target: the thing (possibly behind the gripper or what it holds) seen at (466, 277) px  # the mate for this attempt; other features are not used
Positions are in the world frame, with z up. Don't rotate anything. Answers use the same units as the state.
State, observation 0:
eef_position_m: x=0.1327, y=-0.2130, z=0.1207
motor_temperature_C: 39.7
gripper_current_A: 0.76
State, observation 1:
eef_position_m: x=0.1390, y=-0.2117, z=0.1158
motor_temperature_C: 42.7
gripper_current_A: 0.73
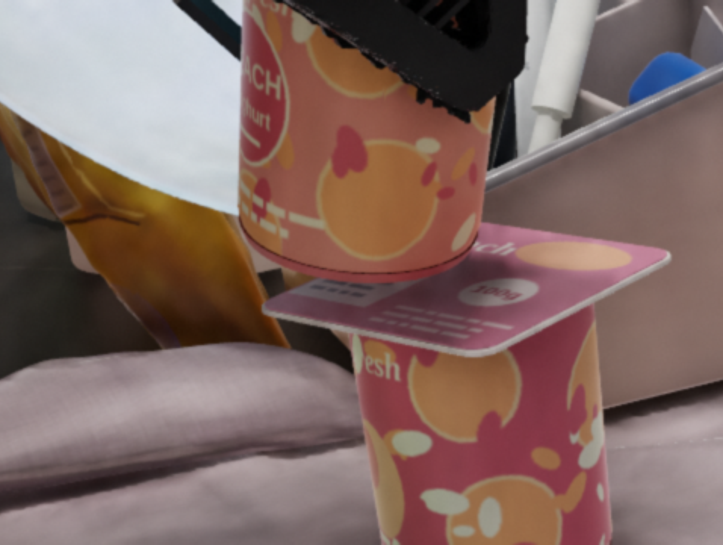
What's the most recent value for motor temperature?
42.7 C

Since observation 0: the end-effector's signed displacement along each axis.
x=0.0063, y=0.0013, z=-0.0049

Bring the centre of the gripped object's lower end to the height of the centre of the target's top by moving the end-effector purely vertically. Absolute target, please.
x=0.1390, y=-0.2117, z=0.1035
